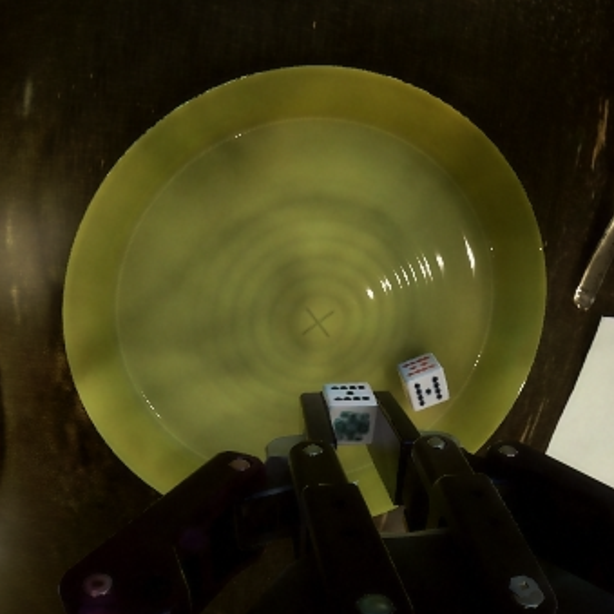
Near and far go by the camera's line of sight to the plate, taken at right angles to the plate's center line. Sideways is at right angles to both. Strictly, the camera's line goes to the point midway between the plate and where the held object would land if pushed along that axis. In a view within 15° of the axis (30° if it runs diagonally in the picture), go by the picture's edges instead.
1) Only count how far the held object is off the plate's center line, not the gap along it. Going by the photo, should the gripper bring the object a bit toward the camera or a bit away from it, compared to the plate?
A bit toward the camera, 16.5 mm.
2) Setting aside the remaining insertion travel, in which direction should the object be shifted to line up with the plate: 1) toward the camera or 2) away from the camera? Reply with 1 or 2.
1
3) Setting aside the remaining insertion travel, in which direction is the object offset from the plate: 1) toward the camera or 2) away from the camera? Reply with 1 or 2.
2
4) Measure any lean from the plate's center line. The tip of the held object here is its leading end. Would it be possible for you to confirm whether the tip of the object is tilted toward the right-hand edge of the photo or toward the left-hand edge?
It is tilted toward the right-hand edge.
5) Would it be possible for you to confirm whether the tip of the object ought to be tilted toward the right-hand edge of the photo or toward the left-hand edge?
It ought to be tilted toward the left-hand edge.
